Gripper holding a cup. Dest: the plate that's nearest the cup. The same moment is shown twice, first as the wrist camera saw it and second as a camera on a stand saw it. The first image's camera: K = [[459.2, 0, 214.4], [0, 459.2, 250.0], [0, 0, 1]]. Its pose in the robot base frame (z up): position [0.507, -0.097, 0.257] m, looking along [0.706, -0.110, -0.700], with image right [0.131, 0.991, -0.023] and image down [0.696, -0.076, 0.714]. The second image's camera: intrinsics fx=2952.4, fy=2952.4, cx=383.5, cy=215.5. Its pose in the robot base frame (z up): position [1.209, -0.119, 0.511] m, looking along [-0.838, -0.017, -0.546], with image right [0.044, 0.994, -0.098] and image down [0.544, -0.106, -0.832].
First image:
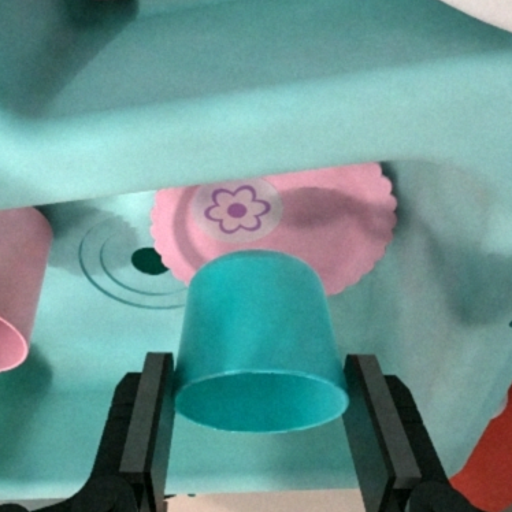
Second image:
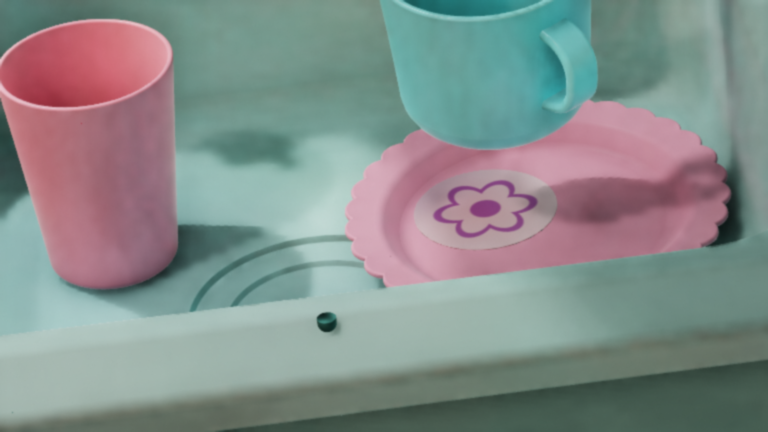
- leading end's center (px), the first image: (254, 281)
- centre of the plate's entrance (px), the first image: (265, 235)
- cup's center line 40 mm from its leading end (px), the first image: (258, 400)
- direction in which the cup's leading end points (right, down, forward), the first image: [0.02, -0.79, 0.61]
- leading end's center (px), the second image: (497, 102)
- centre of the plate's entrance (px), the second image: (528, 203)
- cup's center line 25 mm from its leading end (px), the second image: (488, 14)
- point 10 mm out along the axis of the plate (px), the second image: (525, 167)
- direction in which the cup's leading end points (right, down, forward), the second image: [0.11, 0.76, 0.64]
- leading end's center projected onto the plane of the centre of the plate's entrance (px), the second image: (505, 196)
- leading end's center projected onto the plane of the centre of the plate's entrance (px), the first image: (251, 228)
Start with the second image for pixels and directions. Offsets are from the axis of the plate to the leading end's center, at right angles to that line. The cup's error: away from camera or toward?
Away from the camera.
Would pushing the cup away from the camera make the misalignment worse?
Yes
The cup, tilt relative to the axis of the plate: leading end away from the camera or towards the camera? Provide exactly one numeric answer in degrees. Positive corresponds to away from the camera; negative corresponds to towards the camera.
+6
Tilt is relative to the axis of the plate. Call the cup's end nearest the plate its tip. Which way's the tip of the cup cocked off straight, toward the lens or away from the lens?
Away
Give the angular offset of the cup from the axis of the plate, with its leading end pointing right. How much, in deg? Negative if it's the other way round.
+1
